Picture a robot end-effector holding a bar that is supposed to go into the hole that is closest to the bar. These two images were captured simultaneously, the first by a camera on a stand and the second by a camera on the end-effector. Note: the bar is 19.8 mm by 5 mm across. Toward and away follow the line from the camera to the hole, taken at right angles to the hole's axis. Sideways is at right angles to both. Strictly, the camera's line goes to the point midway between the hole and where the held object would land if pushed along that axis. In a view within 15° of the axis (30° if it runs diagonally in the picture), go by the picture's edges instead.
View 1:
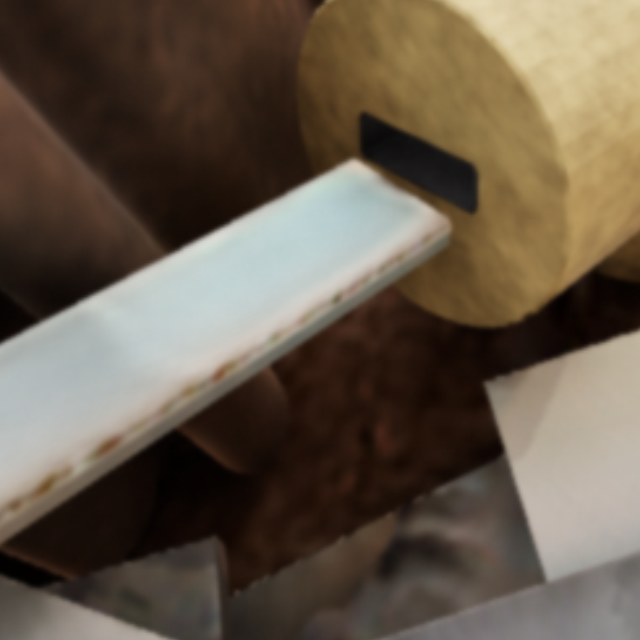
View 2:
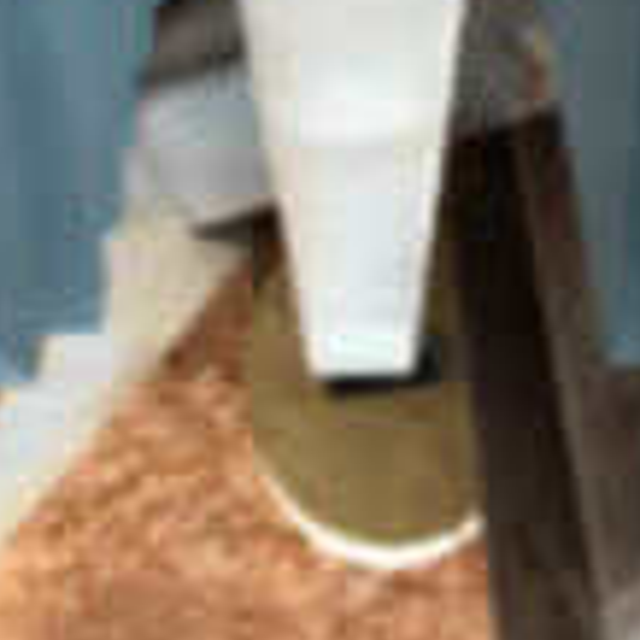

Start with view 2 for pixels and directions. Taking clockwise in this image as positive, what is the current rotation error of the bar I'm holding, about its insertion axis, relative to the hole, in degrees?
+7°

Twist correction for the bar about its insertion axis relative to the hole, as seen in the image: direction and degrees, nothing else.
counterclockwise 7°

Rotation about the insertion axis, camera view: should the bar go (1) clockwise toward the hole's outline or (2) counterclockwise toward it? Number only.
2

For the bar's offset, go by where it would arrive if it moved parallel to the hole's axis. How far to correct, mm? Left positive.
-5 mm

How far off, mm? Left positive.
5 mm
